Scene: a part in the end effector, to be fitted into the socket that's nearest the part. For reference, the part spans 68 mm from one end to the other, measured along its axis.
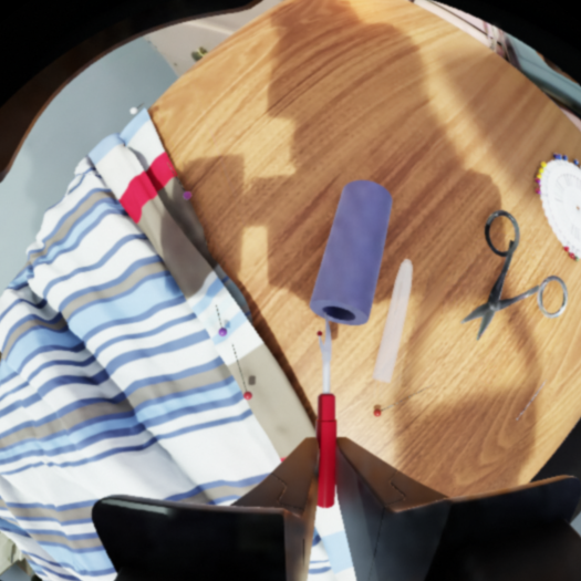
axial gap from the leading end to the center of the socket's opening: 1 mm

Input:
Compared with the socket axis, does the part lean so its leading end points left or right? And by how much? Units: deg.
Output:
16° left

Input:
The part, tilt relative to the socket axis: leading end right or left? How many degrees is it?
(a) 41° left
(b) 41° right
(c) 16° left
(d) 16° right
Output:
c
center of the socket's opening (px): (338, 313)

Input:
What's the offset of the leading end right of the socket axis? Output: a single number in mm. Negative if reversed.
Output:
-4
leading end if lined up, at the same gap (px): (338, 315)
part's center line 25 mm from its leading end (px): (327, 385)

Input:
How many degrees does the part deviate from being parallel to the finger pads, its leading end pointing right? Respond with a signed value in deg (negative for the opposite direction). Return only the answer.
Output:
0
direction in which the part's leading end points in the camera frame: [-0.01, -1.00, 0.01]
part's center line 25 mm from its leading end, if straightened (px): (306, 382)
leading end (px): (325, 311)

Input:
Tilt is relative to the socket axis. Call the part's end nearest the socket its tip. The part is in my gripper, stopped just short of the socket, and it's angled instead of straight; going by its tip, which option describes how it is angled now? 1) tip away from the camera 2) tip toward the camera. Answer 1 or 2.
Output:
2

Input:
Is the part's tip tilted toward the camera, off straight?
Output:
Yes.
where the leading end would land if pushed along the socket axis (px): (326, 309)
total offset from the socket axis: 4 mm
